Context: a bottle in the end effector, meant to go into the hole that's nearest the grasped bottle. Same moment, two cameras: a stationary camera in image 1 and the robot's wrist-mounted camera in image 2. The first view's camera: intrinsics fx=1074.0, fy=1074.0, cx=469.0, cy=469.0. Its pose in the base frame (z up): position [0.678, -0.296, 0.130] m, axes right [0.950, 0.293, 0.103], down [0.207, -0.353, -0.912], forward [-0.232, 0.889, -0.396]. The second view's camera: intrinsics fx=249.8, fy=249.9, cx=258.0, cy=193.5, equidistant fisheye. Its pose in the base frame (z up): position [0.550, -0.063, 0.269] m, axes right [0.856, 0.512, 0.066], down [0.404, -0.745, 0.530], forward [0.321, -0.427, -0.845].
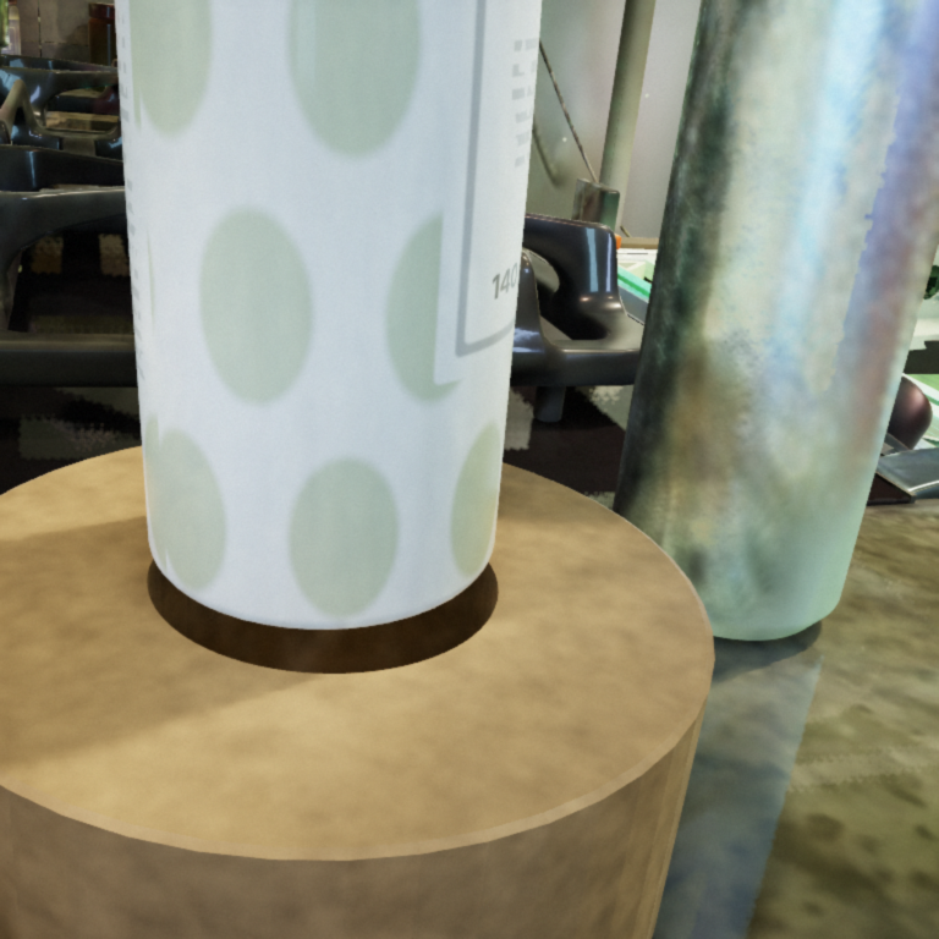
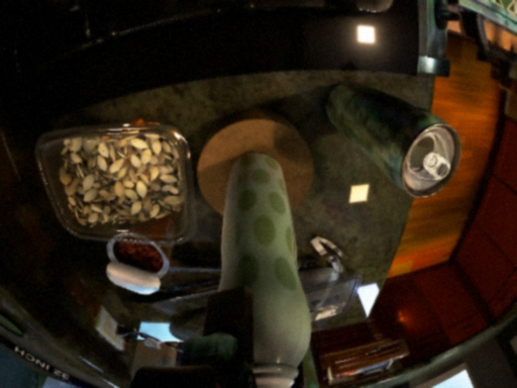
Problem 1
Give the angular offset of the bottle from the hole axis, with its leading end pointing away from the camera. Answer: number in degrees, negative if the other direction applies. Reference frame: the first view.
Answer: 2
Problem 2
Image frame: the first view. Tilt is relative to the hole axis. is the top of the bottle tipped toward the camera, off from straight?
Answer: yes
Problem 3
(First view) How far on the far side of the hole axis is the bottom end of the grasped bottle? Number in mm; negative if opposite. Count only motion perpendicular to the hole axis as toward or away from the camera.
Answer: 3
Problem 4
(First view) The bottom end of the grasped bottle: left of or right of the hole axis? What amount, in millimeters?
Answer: 1 mm left
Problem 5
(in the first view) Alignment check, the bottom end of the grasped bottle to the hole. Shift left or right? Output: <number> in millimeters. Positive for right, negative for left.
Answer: 1
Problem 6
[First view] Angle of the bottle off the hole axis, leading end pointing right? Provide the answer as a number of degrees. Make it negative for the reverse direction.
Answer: 2
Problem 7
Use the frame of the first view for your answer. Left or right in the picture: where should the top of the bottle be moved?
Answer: Right
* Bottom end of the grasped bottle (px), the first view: [325, 540]
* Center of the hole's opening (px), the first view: [327, 573]
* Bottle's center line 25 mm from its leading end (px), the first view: [327, 392]
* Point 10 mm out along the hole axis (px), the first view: [330, 516]
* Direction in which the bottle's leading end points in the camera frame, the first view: [-0.07, 0.90, 0.44]
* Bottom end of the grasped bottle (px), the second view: [256, 176]
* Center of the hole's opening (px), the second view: [256, 176]
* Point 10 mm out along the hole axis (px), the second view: [256, 181]
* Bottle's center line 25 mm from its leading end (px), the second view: [256, 189]
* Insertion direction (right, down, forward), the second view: [-0.07, -0.53, 0.85]
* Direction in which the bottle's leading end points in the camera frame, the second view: [-0.02, -0.56, 0.83]
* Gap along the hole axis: 4 mm
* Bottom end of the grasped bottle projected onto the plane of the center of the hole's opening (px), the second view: [255, 174]
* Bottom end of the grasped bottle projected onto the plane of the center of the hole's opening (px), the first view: [324, 563]
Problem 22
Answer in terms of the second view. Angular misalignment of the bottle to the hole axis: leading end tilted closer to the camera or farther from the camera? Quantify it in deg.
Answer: 2° closer
